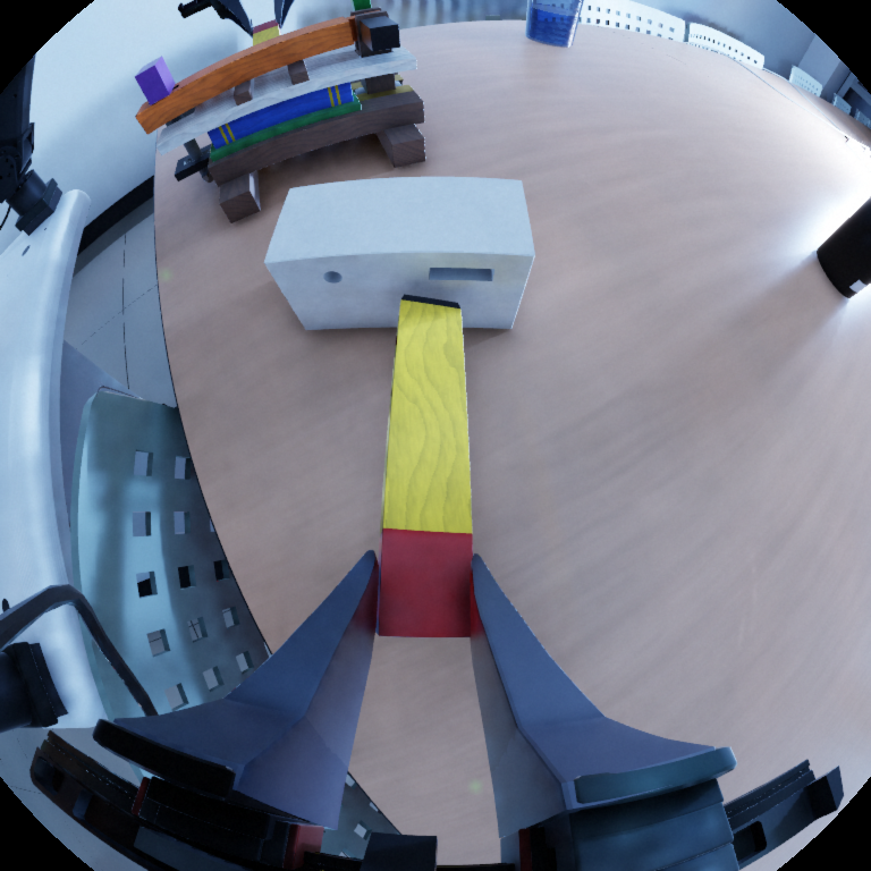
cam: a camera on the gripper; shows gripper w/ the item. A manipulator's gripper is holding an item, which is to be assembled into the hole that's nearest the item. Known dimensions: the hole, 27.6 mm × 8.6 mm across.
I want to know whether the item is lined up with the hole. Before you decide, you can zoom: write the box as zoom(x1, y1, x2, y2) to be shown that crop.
zoom(240, 180, 600, 540)
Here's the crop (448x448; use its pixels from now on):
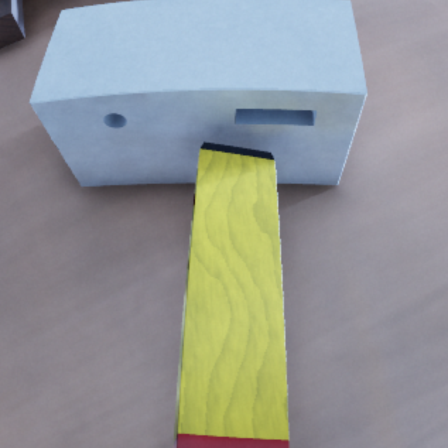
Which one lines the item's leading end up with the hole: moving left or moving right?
Right
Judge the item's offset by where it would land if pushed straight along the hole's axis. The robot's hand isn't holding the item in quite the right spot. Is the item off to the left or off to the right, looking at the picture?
It's off to the left.
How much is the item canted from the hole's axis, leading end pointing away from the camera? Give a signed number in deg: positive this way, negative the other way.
12.6
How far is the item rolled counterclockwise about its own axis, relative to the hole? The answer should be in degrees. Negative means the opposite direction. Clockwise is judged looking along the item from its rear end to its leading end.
-12.5
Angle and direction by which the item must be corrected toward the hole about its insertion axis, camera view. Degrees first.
12.5° counterclockwise
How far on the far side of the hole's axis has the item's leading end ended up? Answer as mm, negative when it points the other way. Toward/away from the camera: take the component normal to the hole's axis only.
8.1
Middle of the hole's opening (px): [275, 117]
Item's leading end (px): [237, 147]
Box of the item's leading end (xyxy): [202, 140, 272, 155]
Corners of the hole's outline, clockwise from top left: [234, 108], [317, 110], [314, 125], [234, 124]
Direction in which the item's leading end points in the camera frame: [0.02, -0.89, 0.45]
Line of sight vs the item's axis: 42.7°
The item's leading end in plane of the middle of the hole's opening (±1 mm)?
No
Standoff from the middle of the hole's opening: 7.6 mm
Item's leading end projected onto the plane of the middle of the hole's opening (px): [238, 130]
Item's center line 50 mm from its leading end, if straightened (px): [233, 283]
